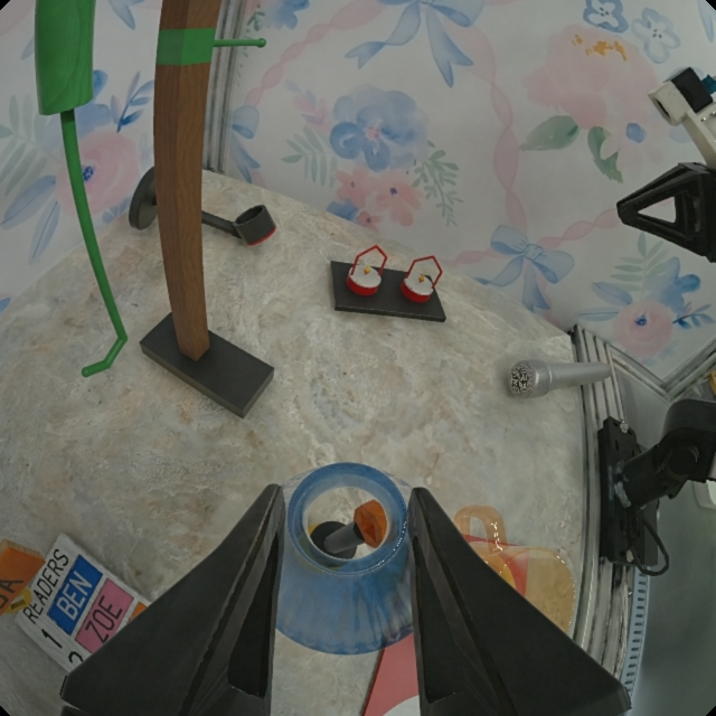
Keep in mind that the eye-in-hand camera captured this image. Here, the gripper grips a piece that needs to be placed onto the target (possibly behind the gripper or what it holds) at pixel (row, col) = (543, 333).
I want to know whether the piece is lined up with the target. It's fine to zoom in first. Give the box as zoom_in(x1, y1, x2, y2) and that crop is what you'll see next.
zoom_in(200, 320, 580, 700)
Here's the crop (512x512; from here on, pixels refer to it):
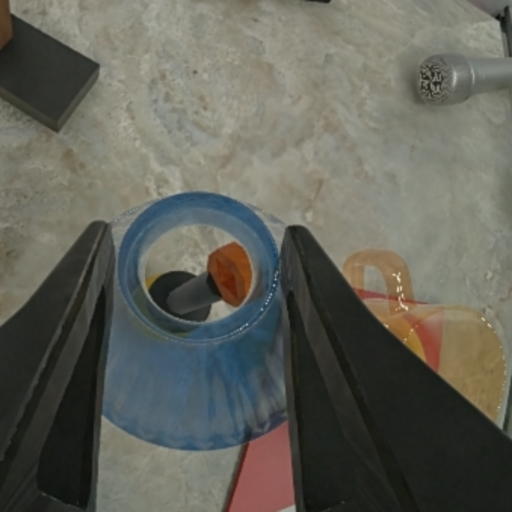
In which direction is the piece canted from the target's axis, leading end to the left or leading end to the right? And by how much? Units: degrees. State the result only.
Right, 14 deg
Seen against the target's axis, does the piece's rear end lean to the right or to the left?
Left
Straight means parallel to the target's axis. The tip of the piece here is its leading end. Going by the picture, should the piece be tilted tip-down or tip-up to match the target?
tip-up
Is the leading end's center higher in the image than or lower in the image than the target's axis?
Lower
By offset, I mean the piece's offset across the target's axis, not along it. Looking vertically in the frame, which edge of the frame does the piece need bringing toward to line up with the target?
The top edge
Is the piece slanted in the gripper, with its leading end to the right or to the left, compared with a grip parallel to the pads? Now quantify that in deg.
0 deg
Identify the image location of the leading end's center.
(197,318)
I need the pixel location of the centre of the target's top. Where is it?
(179,301)
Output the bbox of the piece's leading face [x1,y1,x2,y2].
[60, 195, 333, 450]
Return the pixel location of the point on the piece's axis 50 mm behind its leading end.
(197,291)
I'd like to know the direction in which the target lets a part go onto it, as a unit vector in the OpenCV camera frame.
[-0.27, 0.58, 0.77]
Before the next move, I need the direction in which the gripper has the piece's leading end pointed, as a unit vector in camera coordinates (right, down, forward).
[-0.03, 0.65, 0.76]
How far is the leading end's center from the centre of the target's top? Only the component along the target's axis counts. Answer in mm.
Can't tell exactly when looking along the axis: about 37 to 59 mm. A side view would help.
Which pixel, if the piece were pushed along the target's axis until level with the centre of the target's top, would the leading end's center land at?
(173,323)
